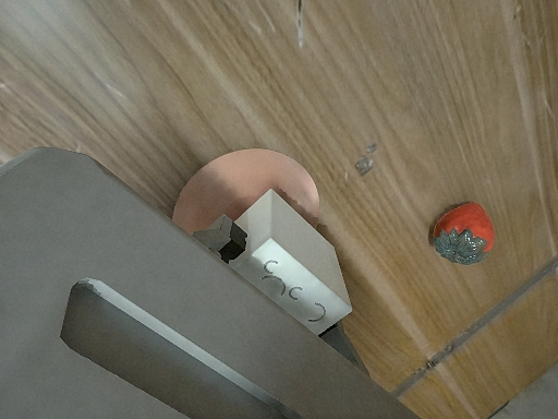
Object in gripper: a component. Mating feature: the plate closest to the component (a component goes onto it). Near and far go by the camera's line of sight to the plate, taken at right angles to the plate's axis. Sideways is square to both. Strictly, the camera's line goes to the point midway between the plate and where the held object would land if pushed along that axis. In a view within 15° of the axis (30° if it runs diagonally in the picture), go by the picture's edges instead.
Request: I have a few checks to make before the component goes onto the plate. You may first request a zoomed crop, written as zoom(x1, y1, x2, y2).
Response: zoom(200, 120, 380, 300)
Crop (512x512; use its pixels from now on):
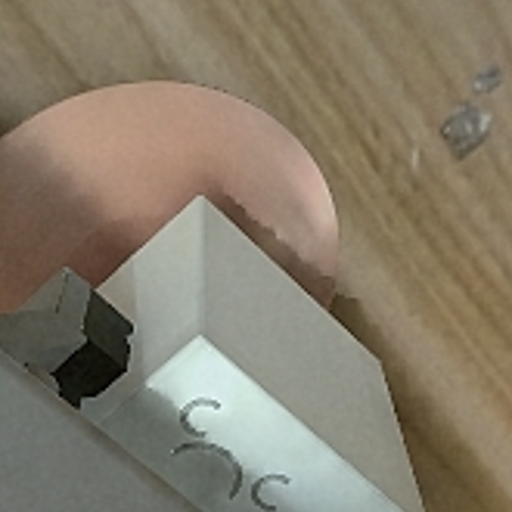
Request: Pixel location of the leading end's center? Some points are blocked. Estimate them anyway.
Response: (200, 360)
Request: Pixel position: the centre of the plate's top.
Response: (155, 311)
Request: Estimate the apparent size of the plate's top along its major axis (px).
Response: 256 px
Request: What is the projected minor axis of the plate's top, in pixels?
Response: 211 px
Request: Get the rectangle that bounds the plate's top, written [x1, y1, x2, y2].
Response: [28, 192, 272, 418]
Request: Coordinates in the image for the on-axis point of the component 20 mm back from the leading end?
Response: (199, 417)
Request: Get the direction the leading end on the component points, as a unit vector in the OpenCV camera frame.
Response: [-0.02, -0.43, 0.90]
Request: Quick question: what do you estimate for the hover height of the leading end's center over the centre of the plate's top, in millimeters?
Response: 23.0 mm
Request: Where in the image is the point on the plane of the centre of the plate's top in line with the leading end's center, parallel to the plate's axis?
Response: (167, 307)
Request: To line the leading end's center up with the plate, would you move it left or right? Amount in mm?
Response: Left, 2.8 mm
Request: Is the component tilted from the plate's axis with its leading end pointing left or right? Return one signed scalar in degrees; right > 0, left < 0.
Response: +16.2
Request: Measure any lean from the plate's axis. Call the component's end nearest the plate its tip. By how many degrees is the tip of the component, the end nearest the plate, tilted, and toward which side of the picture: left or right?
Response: 16.2° to the right
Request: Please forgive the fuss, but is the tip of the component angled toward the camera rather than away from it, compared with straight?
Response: No
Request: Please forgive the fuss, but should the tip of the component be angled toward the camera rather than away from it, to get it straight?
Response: Yes
